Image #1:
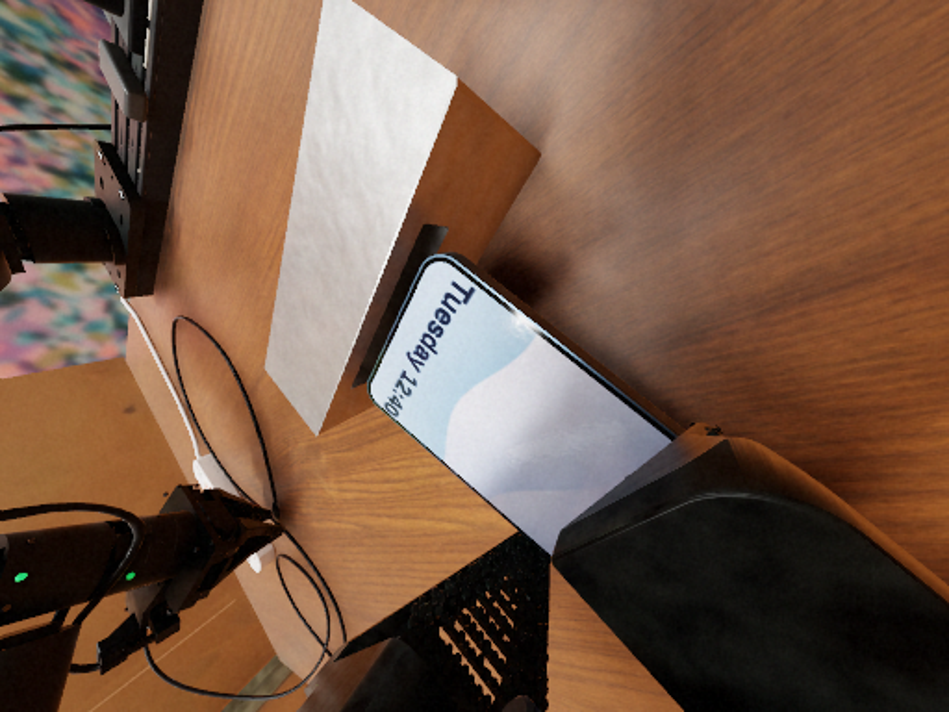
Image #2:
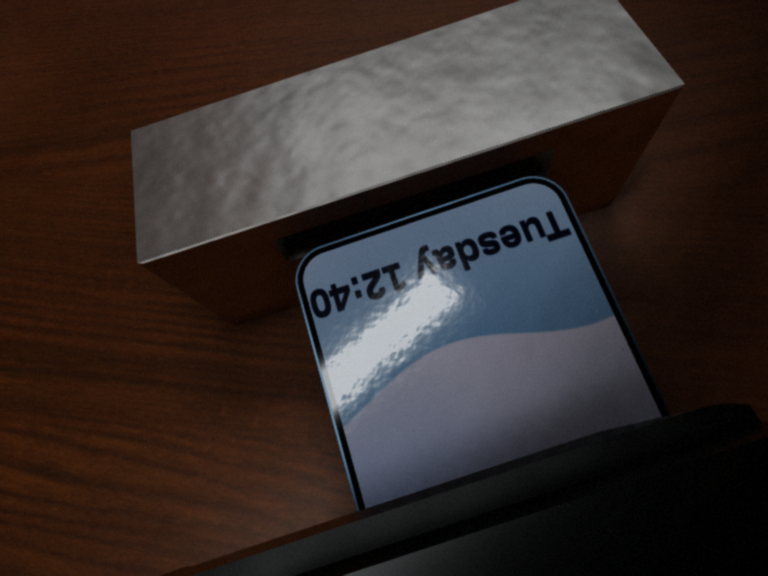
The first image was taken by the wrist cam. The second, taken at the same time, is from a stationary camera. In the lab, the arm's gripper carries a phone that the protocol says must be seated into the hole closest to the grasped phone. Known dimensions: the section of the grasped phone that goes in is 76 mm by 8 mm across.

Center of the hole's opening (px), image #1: (392, 320)
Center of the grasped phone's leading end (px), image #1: (396, 328)
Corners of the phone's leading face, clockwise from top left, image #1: (425, 253), (438, 251), (376, 378), (364, 386)
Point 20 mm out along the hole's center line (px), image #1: (426, 355)
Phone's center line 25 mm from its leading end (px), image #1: (446, 370)
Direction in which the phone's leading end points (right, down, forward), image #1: [-0.77, -0.63, 0.09]
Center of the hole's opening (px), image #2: (414, 208)
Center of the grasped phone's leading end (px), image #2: (420, 216)
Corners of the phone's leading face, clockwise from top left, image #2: (302, 250), (538, 171), (531, 184), (310, 259)
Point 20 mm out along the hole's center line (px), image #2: (436, 268)
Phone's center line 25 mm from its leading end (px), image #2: (450, 300)
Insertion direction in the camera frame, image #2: [-0.27, -0.87, 0.40]
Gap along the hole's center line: 4.5 mm
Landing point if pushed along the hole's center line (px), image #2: (415, 203)
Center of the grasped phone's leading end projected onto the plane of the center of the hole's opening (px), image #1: (388, 320)

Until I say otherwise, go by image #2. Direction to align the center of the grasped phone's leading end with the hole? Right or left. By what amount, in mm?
Left, 0.7 mm

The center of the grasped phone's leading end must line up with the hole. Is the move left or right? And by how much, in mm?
Left, 0.7 mm

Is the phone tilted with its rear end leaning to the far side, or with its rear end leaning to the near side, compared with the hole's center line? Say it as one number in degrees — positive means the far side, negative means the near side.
9

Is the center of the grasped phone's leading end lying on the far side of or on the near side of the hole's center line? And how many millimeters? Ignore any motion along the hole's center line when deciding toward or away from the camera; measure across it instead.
Near side, 2.0 mm

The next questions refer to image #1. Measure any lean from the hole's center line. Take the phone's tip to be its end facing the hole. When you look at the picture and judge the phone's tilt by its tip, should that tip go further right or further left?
The tip should go further right.

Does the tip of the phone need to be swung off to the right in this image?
Yes.

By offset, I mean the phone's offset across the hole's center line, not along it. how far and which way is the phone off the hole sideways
1.1 mm left

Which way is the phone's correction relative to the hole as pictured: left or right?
Right
